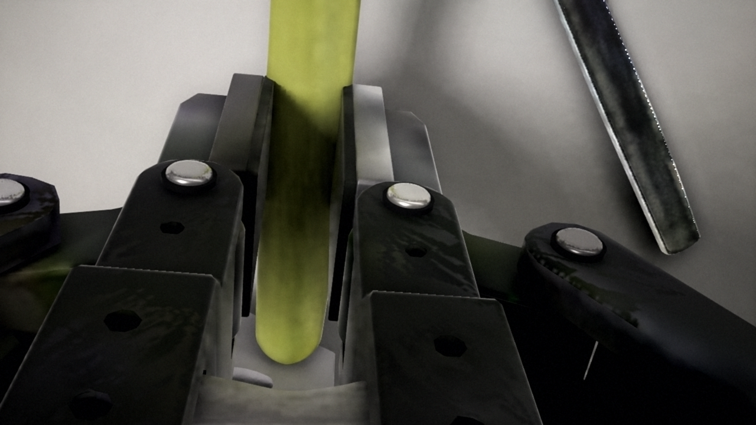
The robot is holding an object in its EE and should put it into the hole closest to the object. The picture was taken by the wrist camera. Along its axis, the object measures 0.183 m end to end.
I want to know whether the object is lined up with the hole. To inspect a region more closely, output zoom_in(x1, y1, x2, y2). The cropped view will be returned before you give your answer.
zoom_in(110, 75, 460, 425)
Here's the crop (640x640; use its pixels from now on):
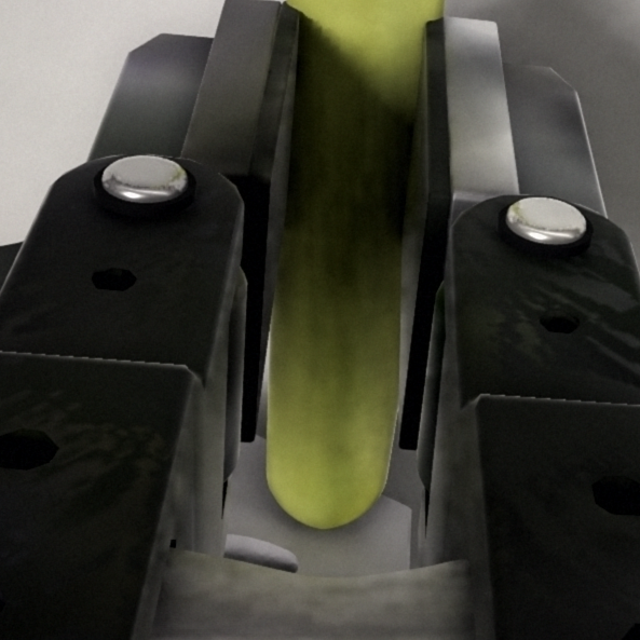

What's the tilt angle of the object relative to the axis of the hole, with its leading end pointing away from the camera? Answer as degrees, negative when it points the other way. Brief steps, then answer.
If it were straight, the object would be seen about 49° from end-on
It's seen about 48° from end-on
Its rear end leans 49 - 48 = 1° closer to the camera, so its leading end points farther from the camera
Answer: 1

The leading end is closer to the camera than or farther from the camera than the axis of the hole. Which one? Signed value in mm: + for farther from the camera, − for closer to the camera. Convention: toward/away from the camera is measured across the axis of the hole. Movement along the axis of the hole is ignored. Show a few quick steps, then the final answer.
Leading end at (323, 508), hole at (223, 561)
Gap along the axis ≈ 0.9 mm
Pushed straight in, it lands at (323, 514)
Its miss has a component of 50.5 px farther from the camera
Scale that way ≈ 6.42 px/mm
Offset = 50.5 / 6.42 = 7.9 mm
Answer: 7.9

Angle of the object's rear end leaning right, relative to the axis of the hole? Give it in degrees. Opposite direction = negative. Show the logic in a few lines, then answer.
Leading end at (323, 508)
50 mm back along its center line: (357, 91)
If it were straight, that would be at (361, 88)
The difference has a component of 3.9 px left
At about 11.01 px/mm, that's 3.9 / 11.01 = 0.4 mm
Its rear end leans asin(0.4 / 50) = 0° that way
Answer: 0
